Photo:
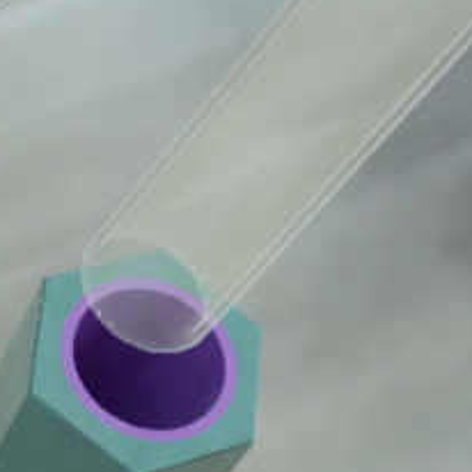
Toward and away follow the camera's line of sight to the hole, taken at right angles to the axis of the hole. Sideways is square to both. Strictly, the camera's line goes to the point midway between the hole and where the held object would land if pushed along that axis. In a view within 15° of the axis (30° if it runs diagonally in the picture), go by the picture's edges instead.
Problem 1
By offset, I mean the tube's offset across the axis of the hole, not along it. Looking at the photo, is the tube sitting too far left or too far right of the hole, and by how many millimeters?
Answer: Too far left, 4.0 mm
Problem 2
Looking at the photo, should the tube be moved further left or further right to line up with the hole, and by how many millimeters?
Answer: Further right, 4.0 mm
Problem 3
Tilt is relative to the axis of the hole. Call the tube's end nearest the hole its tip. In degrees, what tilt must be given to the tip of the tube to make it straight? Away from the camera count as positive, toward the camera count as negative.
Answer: +9°
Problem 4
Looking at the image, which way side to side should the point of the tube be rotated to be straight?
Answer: Right
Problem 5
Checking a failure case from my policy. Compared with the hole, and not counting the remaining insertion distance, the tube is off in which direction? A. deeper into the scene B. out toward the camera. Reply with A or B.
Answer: A
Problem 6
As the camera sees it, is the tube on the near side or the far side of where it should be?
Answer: the far side
